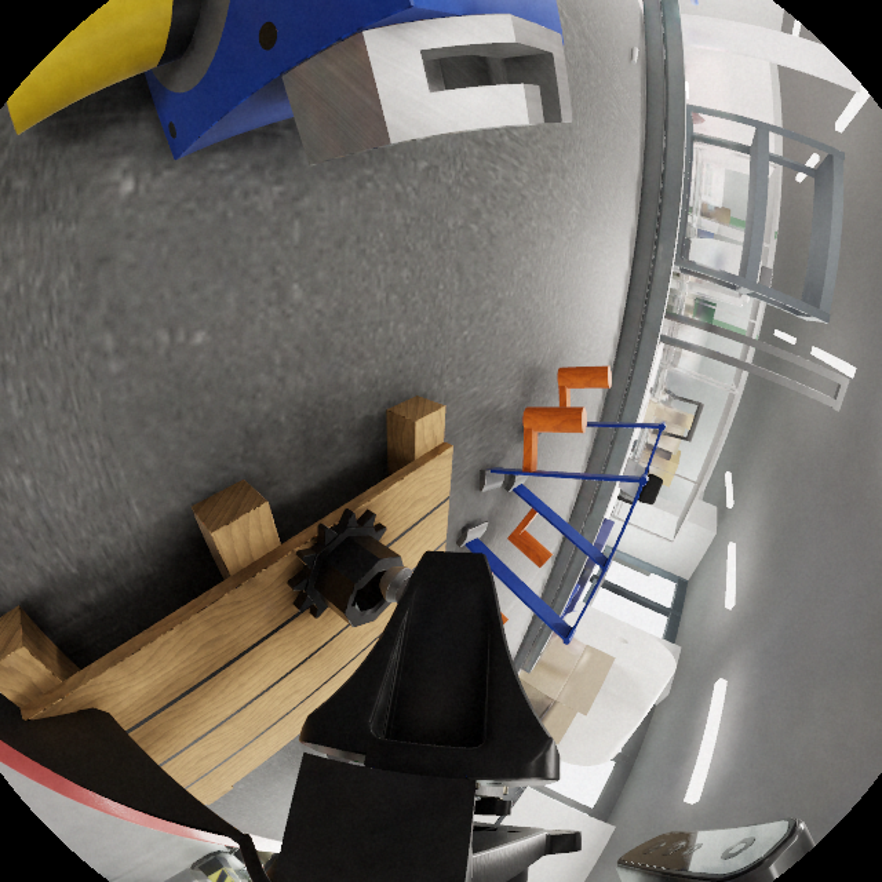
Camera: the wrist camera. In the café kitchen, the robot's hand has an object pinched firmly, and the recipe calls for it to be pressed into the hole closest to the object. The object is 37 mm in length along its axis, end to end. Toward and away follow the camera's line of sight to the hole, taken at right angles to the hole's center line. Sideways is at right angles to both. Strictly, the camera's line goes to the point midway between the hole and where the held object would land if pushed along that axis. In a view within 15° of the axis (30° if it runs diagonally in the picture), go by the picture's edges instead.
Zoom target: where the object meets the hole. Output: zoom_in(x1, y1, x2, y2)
zoom_in(310, 480, 470, 640)
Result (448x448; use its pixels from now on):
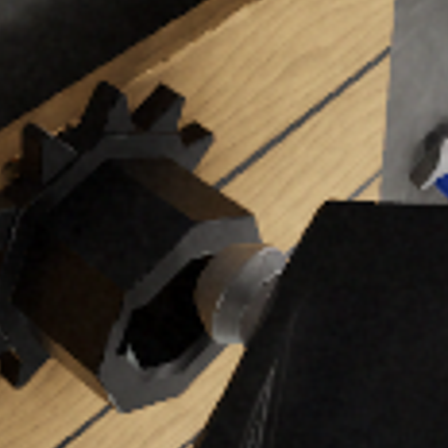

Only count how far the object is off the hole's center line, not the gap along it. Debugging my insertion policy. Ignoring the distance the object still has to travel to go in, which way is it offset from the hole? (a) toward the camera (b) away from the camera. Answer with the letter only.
a
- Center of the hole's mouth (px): (180, 318)
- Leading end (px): (219, 276)
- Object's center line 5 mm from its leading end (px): (245, 293)
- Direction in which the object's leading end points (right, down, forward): [-0.81, -0.32, 0.50]
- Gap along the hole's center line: 6.3 mm
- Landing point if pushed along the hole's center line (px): (188, 254)
